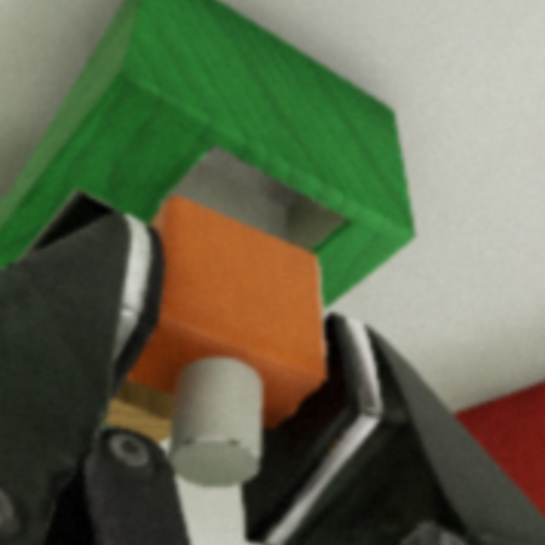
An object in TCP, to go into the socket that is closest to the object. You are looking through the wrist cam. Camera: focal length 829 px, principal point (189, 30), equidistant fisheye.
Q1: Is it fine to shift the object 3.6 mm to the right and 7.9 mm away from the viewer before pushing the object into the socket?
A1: No. Swing the object's back end 6 degrees away from the viewer, pivoting on its leading end. Twist it 7 degrees clockwise, as seen from its back end. Then make that move, and guide it straight in.
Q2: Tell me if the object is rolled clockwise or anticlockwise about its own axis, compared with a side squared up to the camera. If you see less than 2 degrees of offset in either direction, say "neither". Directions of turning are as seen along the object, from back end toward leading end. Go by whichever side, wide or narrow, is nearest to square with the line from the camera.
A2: Clockwise
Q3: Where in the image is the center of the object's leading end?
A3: (226, 251)
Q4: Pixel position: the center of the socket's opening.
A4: (252, 216)
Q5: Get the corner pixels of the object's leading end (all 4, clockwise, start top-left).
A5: (173, 187), (321, 251), (274, 308), (133, 250)
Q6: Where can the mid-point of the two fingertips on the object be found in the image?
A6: (195, 344)
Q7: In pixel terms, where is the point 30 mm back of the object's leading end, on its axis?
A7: (216, 422)
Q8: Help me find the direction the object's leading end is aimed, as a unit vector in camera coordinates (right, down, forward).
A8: [0.07, -0.44, 0.90]
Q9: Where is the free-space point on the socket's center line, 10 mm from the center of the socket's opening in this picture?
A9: (251, 262)
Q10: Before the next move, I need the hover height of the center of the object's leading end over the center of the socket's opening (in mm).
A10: 15.2 mm
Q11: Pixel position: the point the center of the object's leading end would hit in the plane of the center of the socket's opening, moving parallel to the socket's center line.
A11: (231, 178)
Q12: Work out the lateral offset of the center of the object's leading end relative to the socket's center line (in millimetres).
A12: 8.7 mm
